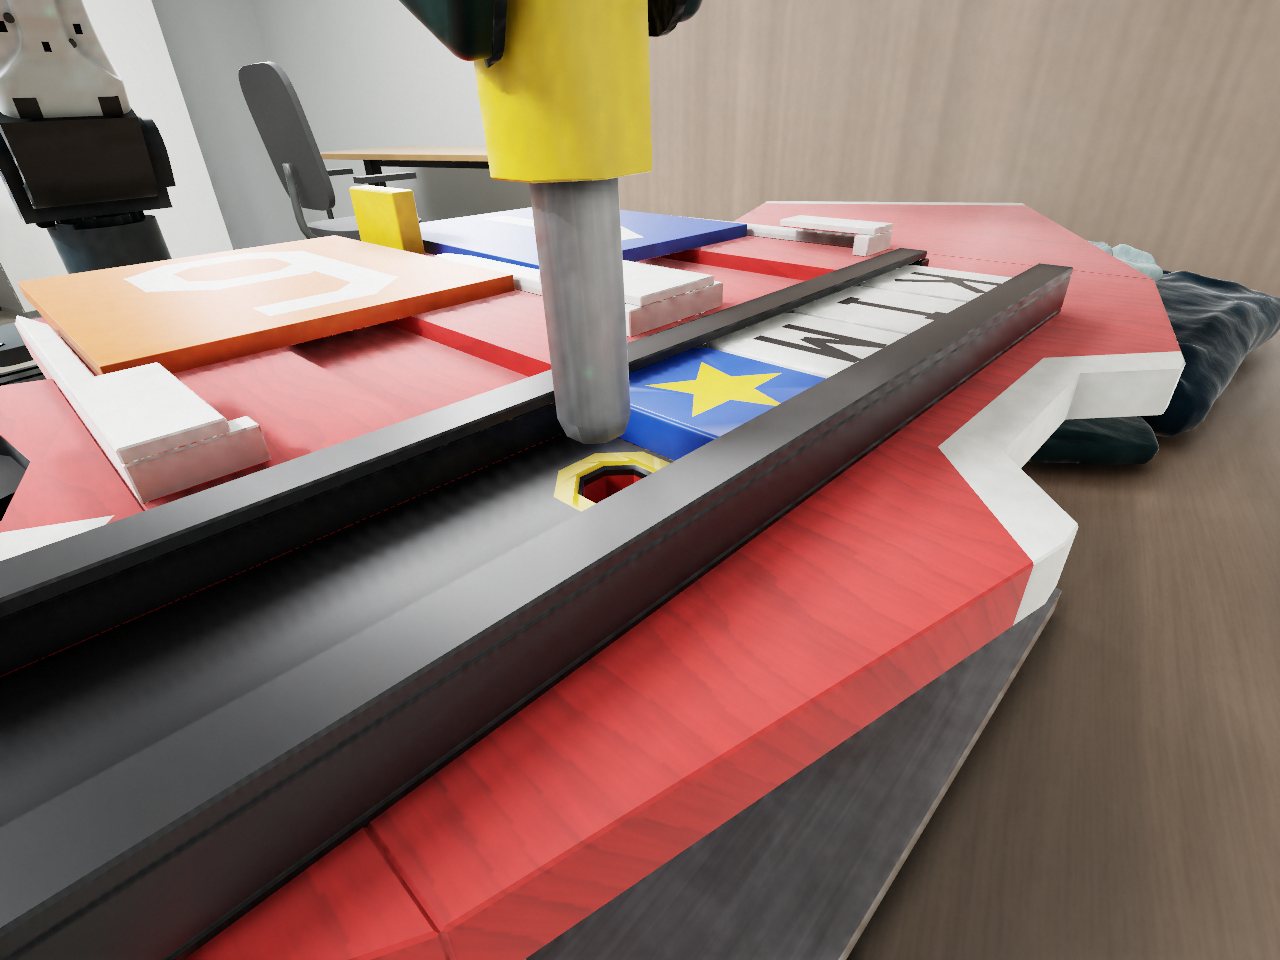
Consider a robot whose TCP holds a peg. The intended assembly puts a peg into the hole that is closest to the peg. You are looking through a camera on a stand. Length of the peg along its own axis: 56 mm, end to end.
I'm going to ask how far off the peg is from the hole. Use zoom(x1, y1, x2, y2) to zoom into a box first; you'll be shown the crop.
zoom(310, 180, 780, 650)
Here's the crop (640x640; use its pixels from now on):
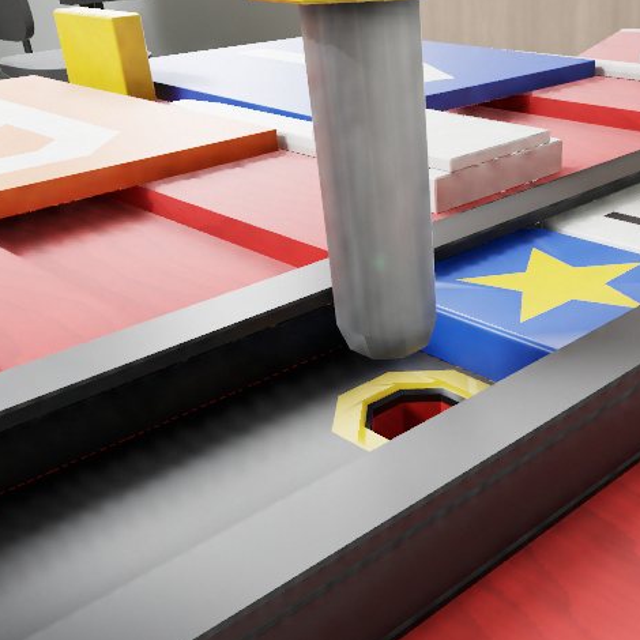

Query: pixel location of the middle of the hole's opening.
(419, 410)

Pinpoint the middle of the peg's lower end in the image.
(389, 342)

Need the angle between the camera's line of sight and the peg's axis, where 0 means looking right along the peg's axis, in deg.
63

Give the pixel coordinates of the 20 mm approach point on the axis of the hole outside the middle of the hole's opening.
(410, 227)

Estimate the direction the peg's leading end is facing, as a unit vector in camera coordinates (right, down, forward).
[0.04, 0.85, 0.52]

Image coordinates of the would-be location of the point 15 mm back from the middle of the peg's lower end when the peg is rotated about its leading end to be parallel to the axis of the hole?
(379, 183)

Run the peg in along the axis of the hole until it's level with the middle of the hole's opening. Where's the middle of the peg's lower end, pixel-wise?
(396, 441)

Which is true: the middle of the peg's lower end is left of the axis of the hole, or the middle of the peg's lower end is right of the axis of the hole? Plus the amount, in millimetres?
3 mm left

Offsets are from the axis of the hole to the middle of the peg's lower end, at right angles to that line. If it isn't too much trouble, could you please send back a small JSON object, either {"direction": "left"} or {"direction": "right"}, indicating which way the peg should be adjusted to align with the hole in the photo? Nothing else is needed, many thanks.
{"direction": "right"}

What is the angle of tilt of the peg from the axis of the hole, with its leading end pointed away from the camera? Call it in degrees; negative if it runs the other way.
1

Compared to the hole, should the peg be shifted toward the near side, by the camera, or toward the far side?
Toward the far side, 6 mm.

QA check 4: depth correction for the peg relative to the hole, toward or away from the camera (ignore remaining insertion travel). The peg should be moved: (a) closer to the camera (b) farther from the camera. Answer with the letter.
b
